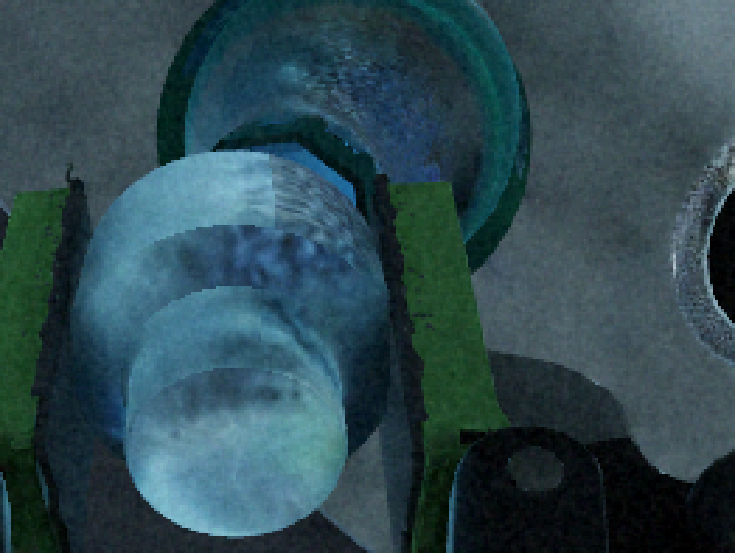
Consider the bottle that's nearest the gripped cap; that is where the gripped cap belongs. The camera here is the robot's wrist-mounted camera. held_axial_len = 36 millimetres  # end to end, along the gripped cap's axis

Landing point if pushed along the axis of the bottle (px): (273, 233)
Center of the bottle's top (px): (272, 230)
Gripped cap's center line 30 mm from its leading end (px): (235, 425)
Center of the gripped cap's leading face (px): (232, 285)
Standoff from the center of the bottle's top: 24.5 mm

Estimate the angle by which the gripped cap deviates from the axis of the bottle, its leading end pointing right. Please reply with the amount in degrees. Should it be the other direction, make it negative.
-14

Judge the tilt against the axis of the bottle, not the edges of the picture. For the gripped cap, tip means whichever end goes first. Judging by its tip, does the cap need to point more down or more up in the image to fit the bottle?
down

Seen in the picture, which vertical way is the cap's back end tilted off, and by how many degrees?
Down, 8°

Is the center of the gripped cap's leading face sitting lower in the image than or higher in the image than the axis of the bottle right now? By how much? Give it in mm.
Lower, 0.5 mm
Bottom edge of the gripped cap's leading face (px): (232, 407)
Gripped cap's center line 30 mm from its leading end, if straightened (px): (153, 382)
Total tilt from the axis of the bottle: 16 degrees
